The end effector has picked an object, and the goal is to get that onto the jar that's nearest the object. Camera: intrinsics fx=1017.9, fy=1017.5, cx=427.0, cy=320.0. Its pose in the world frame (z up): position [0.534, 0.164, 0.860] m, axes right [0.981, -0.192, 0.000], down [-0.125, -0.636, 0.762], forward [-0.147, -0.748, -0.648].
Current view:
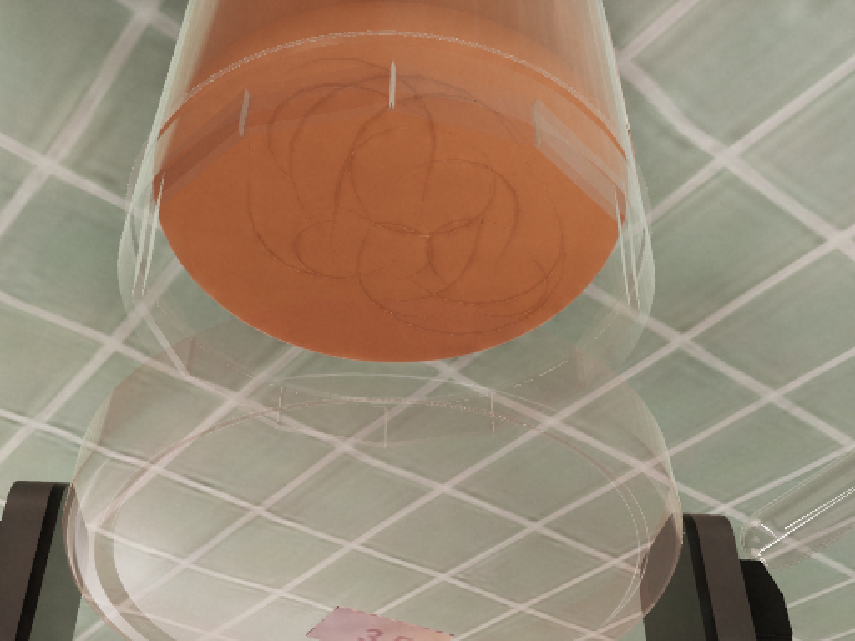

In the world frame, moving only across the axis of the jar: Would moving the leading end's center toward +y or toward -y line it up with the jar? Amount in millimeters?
+y, 13 mm
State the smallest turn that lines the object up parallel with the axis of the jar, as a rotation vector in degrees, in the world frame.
[5, -2, 0]
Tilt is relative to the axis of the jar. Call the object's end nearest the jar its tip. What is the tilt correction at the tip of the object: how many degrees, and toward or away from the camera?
5° toward the camera
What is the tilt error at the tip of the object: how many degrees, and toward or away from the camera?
5° away from the camera
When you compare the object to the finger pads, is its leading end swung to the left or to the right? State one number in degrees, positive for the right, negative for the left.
0
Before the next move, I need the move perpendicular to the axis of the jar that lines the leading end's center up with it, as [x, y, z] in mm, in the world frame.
[3.7, 13.1, 0.0]
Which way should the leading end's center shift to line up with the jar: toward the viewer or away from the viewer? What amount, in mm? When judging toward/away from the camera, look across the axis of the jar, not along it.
toward, 14 mm
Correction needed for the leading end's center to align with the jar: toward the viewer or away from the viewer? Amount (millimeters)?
toward, 14 mm
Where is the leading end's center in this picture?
(377, 509)
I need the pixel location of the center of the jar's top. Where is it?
(386, 307)
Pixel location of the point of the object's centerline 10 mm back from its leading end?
(376, 571)
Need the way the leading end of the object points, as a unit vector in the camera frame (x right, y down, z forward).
[-0.03, -0.70, 0.71]
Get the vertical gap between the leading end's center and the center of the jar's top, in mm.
26 mm
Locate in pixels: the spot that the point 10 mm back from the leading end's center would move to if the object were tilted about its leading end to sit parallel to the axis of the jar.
(374, 574)
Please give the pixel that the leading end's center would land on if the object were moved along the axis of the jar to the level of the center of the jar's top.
(382, 363)
